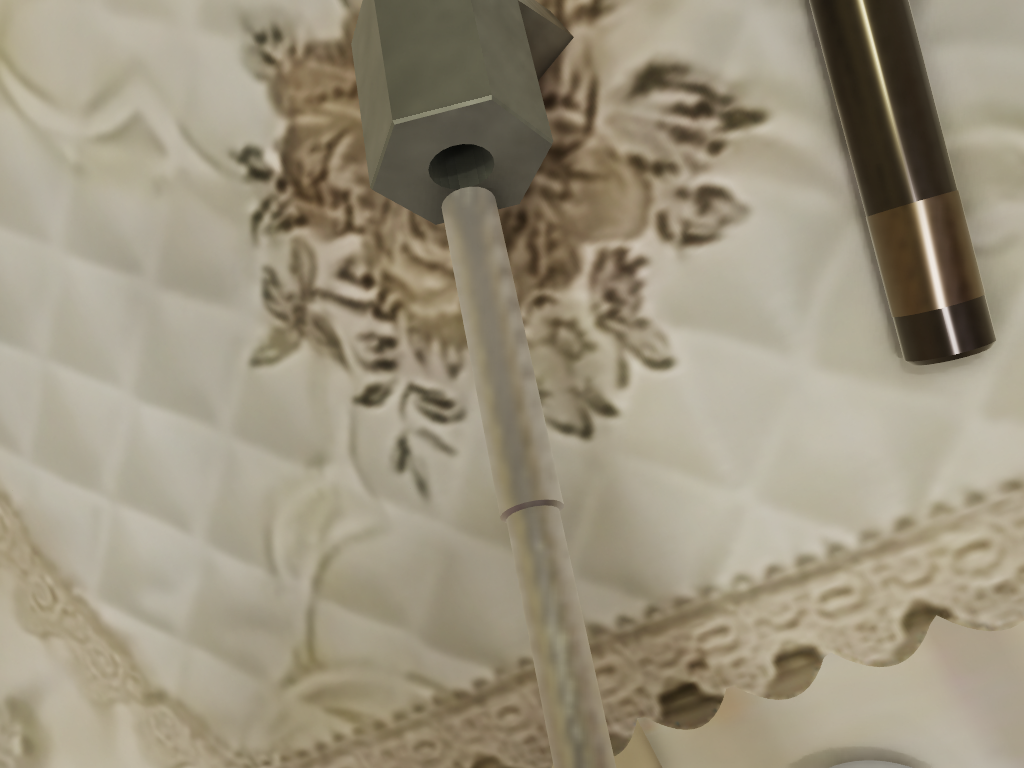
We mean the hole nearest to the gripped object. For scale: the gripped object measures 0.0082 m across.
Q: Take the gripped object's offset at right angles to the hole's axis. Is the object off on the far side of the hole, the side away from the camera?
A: Yes
